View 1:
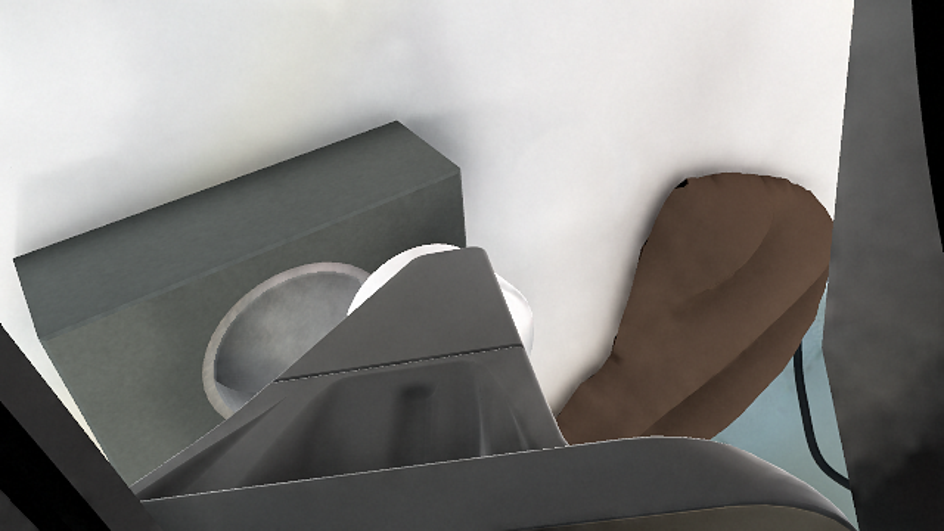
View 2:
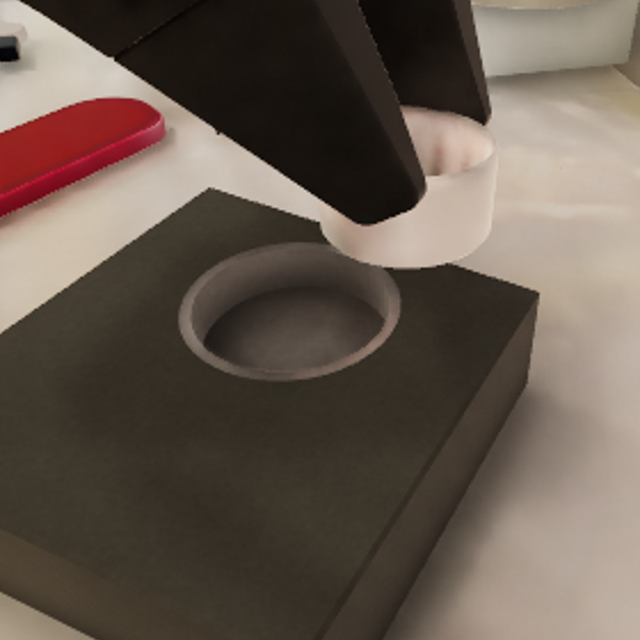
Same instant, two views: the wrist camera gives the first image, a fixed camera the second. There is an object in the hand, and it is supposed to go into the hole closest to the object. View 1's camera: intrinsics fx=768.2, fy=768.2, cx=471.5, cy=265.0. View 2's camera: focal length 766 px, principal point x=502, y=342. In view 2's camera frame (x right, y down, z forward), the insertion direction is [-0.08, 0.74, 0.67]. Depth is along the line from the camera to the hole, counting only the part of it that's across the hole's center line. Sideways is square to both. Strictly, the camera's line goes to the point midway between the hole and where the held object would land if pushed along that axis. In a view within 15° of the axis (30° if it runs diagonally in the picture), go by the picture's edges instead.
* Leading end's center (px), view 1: x=417, y=313
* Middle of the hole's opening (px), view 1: x=304, y=349
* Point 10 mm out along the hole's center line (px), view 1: x=327, y=382
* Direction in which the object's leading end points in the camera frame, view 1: [-0.51, -0.45, 0.73]
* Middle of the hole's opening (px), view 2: x=292, y=304
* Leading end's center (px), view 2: x=407, y=226
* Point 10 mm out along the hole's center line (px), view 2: x=286, y=257
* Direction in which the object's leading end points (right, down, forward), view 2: [-0.06, 0.80, 0.60]
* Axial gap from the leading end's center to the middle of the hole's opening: 15.0 mm
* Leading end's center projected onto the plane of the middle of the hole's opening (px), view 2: x=407, y=298
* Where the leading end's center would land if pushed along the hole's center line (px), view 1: x=375, y=269
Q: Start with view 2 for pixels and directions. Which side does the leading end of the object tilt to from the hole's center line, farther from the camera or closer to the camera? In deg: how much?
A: 5.4° closer
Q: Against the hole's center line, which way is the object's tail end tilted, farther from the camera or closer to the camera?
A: Farther
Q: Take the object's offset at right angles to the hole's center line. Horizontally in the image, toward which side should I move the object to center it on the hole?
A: The left.
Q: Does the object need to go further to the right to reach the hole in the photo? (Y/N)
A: N
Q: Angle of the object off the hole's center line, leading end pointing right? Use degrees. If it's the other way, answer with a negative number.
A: -0.1
